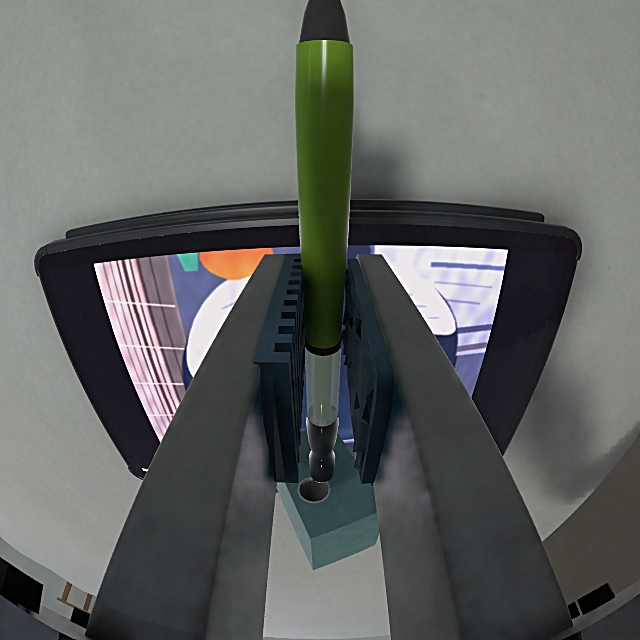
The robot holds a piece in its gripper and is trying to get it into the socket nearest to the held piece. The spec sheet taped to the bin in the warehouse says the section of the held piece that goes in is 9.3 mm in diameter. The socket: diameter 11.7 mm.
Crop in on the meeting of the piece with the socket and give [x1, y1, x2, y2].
[260, 420, 380, 540]
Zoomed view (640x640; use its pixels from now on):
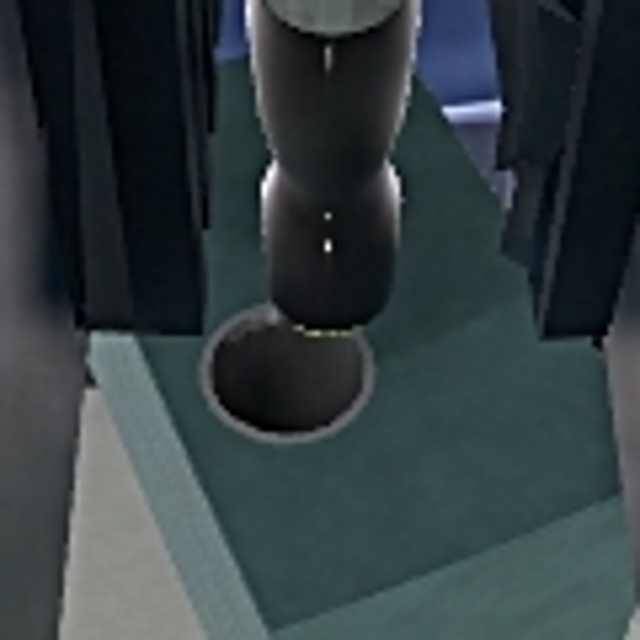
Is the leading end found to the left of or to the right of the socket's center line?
Right
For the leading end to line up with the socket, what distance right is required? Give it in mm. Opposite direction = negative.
-3.3
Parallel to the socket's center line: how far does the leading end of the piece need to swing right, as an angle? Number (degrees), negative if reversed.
0
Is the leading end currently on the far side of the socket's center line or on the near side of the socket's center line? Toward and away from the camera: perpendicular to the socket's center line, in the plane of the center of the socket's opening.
Far side
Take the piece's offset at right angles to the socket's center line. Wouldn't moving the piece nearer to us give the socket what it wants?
Yes
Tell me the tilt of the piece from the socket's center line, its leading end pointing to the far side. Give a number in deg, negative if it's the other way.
8
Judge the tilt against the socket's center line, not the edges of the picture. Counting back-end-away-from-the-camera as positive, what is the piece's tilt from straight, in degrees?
-8 degrees
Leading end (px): (330, 286)
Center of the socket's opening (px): (287, 370)
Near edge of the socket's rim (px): (287, 435)
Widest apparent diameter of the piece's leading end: 127 px
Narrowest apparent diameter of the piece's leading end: 109 px
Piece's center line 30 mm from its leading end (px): (332, 69)
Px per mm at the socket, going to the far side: 10.7
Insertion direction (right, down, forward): [0.00, 0.88, 0.48]
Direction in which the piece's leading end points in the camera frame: [0.00, 0.80, 0.60]
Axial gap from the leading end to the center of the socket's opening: 8.0 mm
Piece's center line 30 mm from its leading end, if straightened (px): (330, 17)
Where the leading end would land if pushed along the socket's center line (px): (330, 342)
